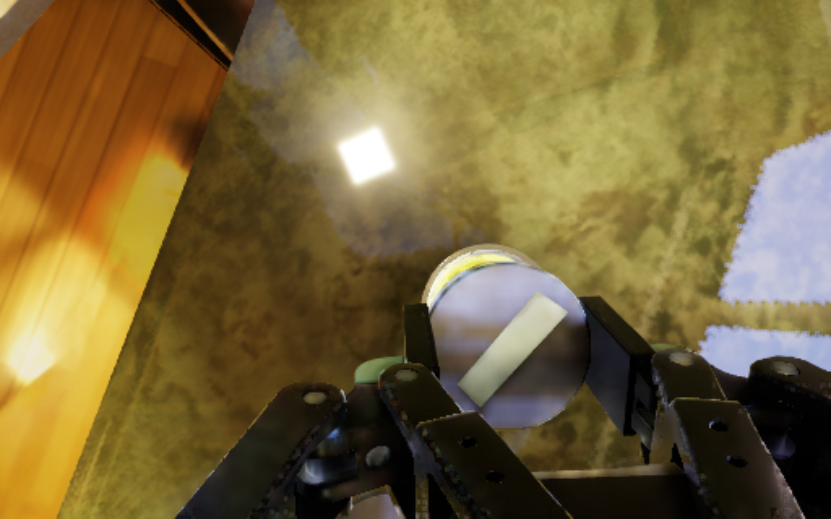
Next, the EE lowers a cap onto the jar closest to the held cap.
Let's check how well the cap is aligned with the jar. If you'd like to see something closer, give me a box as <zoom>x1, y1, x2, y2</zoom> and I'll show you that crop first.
<zoom>380, 190, 700, 510</zoom>
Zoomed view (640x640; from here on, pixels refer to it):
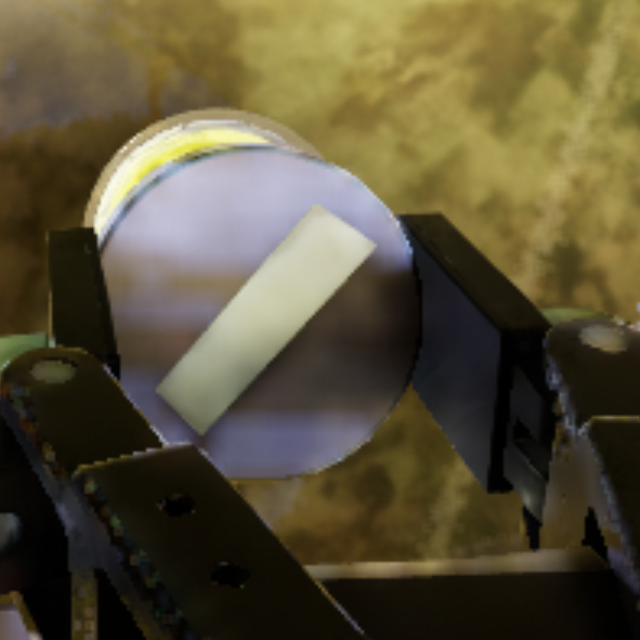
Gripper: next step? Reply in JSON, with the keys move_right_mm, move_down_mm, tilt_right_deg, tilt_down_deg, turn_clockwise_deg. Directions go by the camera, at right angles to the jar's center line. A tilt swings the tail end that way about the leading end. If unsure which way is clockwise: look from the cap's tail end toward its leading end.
{"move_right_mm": -2.5, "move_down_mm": -7.8, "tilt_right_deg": -3, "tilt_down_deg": -3, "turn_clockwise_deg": 0}
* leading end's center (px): (244, 301)
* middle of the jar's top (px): (223, 245)
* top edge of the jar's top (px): (222, 110)
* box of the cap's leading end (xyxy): [84, 142, 403, 461]
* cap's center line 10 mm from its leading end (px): (256, 311)
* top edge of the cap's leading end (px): (244, 140)
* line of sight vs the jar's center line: 5.1°
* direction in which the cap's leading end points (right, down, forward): [-0.01, 0.01, 1.00]
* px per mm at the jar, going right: 6.9
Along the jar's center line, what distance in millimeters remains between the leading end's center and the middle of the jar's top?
Can't tell exactly from nearly end-on: roughly 0 to 13 mm. A look from the side would help.
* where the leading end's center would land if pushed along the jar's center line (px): (241, 299)
